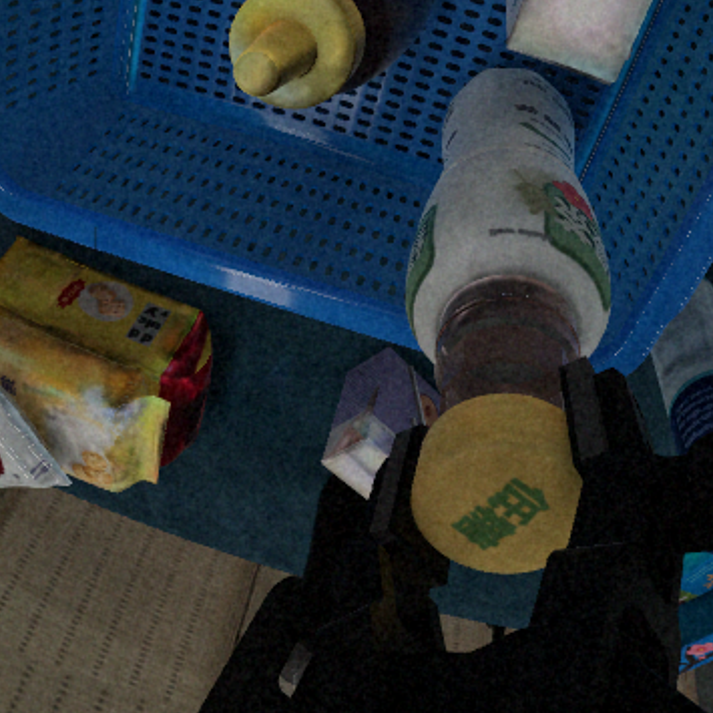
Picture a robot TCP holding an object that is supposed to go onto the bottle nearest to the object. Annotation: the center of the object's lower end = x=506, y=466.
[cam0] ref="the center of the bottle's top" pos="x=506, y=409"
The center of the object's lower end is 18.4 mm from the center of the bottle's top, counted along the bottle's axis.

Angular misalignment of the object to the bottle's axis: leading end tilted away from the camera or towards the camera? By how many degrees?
away, 10.4 degrees

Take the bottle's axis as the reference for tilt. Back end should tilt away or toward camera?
away

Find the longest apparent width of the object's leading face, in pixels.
173 px

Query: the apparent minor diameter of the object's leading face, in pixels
135 px

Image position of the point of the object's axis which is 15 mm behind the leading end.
x=503, y=509

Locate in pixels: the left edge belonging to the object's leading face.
x=420, y=462

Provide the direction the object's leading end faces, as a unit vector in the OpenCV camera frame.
[0.10, -0.43, 0.90]

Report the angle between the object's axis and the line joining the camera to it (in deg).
38.4 degrees

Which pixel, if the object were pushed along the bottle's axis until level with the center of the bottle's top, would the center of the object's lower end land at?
x=507, y=411
